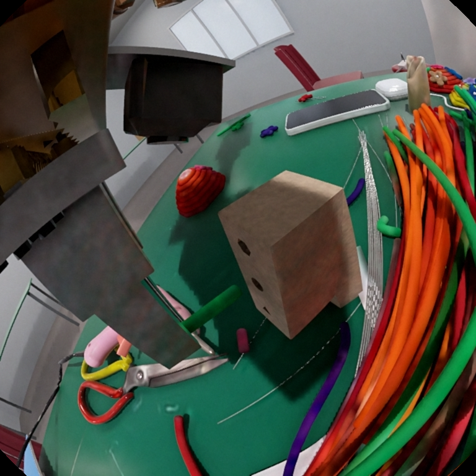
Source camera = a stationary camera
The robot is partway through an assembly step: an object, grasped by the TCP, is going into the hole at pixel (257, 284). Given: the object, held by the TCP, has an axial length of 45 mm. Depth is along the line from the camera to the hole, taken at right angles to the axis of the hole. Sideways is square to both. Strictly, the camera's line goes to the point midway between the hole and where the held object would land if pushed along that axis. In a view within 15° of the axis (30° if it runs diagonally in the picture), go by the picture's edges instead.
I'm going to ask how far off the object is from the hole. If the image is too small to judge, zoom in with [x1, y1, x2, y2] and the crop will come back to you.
[160, 230, 280, 350]
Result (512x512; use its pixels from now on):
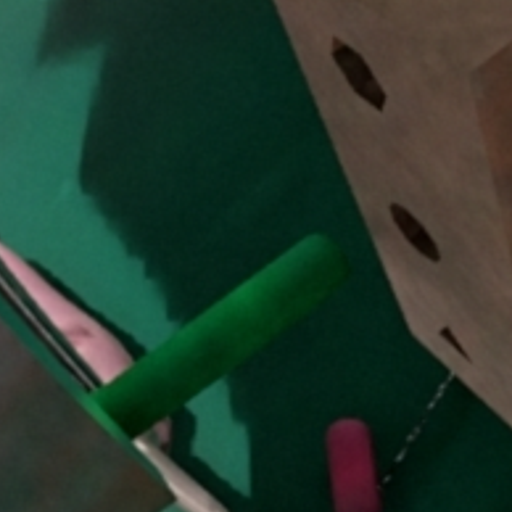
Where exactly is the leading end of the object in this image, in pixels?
(338, 251)
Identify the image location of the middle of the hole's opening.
(414, 232)
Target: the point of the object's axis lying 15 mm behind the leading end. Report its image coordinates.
(213, 344)
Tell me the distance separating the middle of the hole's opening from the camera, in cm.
8.3 cm
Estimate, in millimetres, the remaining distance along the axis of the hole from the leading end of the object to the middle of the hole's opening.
4.6 mm
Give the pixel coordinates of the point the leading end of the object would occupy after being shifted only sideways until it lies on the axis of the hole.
(374, 265)
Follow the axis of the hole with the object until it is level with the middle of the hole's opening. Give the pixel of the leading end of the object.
(375, 222)
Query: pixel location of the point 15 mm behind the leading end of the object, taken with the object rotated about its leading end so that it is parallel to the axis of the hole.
(214, 345)
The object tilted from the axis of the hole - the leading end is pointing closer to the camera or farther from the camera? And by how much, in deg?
1° farther
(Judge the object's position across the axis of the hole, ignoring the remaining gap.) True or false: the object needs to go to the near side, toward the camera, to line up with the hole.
True
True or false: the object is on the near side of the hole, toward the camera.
False
